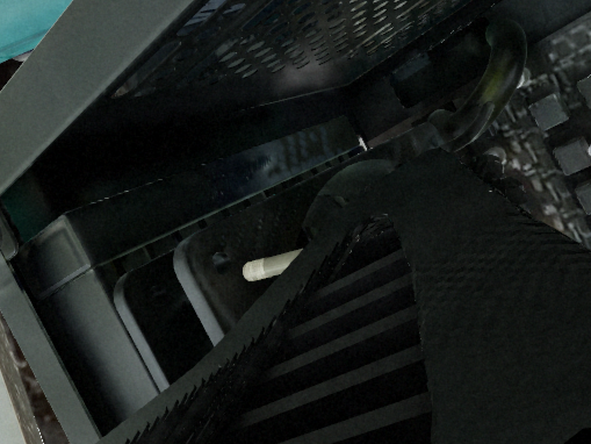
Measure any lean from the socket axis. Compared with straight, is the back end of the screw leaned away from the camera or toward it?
Toward the camera
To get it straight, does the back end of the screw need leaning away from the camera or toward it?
Away from the camera
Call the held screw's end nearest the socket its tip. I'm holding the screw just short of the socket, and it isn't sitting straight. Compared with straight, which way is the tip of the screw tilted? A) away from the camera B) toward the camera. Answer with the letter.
A
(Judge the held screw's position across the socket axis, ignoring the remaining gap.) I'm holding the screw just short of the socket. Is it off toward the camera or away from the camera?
It's off away from the camera.
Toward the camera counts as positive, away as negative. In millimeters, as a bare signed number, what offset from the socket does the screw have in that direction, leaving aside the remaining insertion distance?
-2
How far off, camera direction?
2 mm too far from the camera.
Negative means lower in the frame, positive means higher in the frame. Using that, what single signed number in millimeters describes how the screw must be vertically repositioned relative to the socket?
+4 mm
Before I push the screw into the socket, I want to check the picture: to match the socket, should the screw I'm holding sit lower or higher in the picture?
higher
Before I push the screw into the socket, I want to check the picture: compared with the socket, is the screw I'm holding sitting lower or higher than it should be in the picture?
lower
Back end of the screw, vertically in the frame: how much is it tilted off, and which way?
6°, down
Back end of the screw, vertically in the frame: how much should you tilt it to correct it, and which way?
6°, up
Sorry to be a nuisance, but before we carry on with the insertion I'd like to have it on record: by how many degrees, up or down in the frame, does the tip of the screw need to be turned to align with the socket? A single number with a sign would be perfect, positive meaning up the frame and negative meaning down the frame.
-6°
